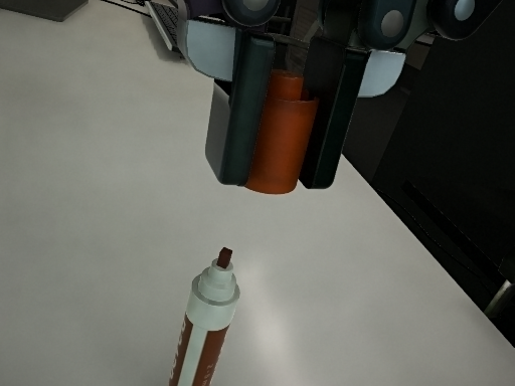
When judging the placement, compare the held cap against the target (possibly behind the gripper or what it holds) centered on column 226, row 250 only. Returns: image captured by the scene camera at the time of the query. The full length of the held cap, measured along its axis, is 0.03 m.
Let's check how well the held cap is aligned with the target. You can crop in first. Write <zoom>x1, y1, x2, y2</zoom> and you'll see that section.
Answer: <zoom>90, 100, 370, 380</zoom>
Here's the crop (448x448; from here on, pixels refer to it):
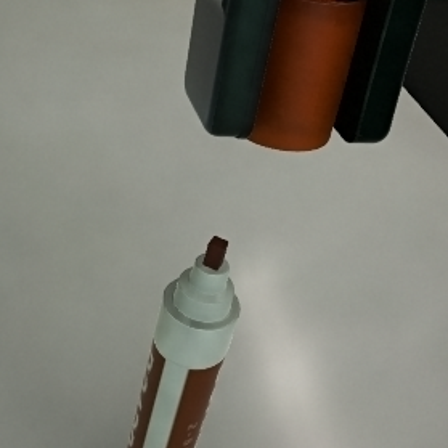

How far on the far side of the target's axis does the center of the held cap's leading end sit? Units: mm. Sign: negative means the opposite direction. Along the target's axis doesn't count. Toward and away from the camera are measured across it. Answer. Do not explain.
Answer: -9.0

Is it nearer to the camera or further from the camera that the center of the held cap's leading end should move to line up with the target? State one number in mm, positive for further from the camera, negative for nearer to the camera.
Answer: 9.0

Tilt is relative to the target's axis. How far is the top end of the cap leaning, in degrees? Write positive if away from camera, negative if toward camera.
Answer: +2.5°

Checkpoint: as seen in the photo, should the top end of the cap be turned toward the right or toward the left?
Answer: right

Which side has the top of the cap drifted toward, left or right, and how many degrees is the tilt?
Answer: Left, 5.1°
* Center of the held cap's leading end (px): (279, 128)
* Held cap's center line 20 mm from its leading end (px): (301, 20)
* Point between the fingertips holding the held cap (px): (282, 119)
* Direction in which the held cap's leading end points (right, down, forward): [-0.17, 0.89, 0.43]
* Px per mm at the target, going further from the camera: 2.8
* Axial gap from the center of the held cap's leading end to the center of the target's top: 34.0 mm
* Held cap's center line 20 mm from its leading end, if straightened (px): (311, 24)
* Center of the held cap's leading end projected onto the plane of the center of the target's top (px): (235, 274)
